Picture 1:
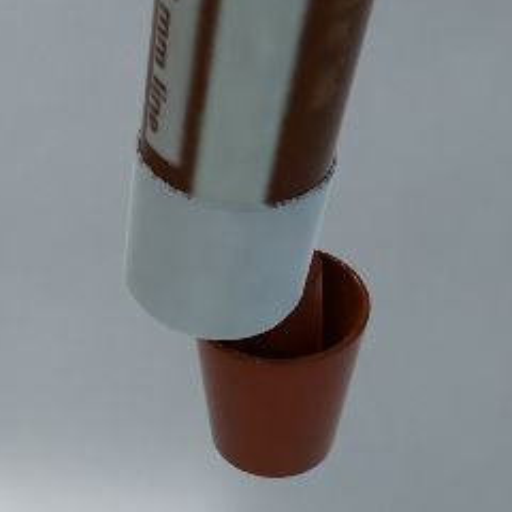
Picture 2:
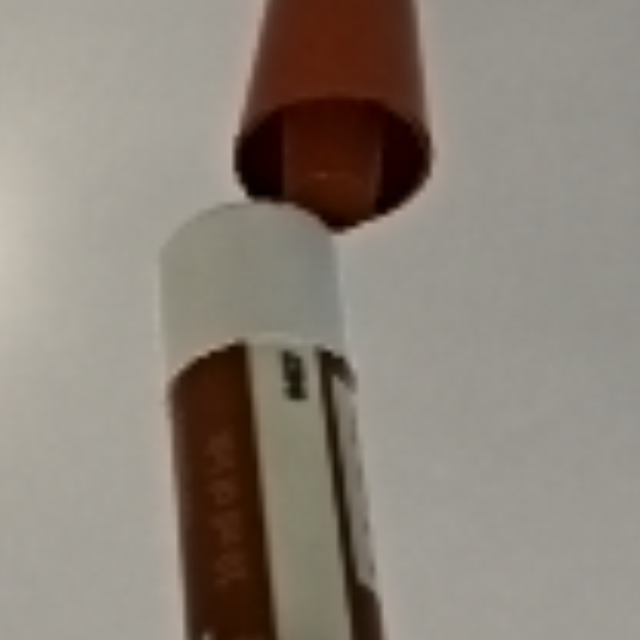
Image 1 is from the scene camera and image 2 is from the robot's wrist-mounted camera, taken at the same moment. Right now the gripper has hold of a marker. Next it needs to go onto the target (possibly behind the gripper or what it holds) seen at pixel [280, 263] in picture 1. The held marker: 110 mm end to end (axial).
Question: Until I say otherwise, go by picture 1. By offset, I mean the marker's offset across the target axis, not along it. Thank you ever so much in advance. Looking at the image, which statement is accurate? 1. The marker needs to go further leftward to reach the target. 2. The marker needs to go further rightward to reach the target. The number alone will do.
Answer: 2
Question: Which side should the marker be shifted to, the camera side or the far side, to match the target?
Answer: The far side, 5.7 mm.
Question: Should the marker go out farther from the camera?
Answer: Yes
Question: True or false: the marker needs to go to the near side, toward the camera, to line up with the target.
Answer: False
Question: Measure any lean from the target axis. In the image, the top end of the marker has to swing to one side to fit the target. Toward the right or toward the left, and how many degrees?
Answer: Toward the left, 7.9°
